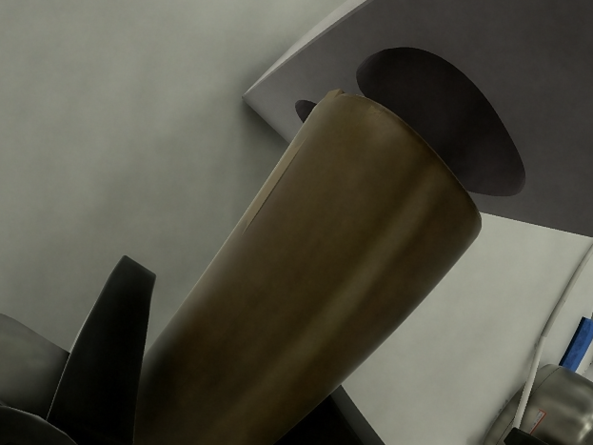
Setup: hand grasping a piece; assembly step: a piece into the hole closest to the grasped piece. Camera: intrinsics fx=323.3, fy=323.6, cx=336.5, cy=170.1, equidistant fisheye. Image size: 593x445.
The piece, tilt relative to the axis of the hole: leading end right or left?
right
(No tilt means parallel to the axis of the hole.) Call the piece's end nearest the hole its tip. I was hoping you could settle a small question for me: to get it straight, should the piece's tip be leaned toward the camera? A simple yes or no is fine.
No
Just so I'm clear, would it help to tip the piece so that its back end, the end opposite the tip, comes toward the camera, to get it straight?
Yes
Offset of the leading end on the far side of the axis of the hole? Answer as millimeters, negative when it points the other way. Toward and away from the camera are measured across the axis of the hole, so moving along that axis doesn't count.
0
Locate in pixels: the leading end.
(406, 161)
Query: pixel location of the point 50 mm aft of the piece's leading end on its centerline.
(221, 382)
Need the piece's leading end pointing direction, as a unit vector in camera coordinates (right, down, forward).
[0.63, -0.77, 0.14]
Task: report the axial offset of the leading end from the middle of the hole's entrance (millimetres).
8 mm
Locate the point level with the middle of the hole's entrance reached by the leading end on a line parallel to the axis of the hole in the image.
(431, 125)
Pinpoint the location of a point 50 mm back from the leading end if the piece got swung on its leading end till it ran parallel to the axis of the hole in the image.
(219, 396)
